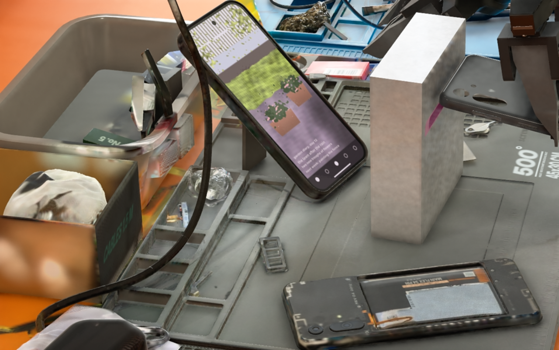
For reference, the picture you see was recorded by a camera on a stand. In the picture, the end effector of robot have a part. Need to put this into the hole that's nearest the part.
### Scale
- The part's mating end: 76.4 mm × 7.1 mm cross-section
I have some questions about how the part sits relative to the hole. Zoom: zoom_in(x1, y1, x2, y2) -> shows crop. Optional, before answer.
zoom_in(359, 0, 559, 200)
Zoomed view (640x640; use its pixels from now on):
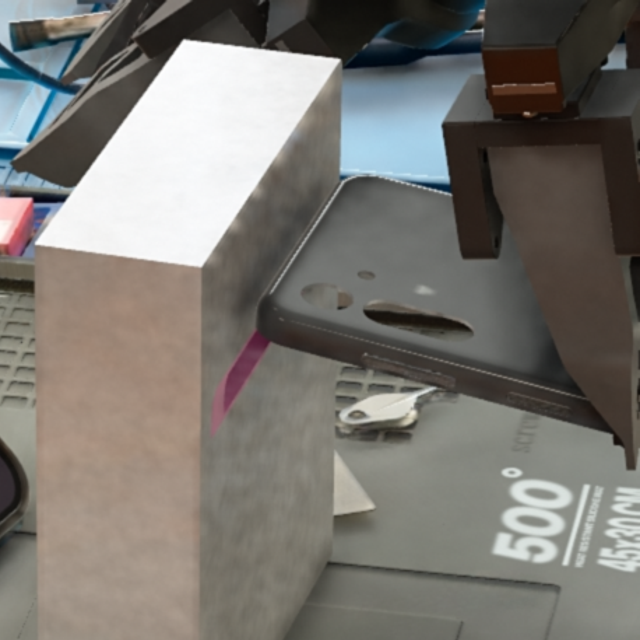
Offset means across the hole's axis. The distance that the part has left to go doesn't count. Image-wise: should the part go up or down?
Down
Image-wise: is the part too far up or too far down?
Too far up
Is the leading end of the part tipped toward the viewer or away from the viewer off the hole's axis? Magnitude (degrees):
3° toward
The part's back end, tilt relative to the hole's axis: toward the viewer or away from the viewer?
Away
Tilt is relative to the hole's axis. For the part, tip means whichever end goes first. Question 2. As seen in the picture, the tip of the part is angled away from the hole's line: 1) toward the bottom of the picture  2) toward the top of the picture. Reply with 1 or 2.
2
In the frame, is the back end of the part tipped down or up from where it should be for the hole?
down
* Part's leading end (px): (295, 247)
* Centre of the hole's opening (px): (274, 318)
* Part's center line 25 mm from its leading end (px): (403, 276)
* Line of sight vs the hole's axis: 76°
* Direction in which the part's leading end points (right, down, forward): [-0.93, -0.26, 0.26]
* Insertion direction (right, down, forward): [-0.93, -0.15, 0.32]
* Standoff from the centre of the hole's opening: 2.4 mm
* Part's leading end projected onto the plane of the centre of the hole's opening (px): (284, 246)
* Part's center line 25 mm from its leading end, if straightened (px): (405, 262)
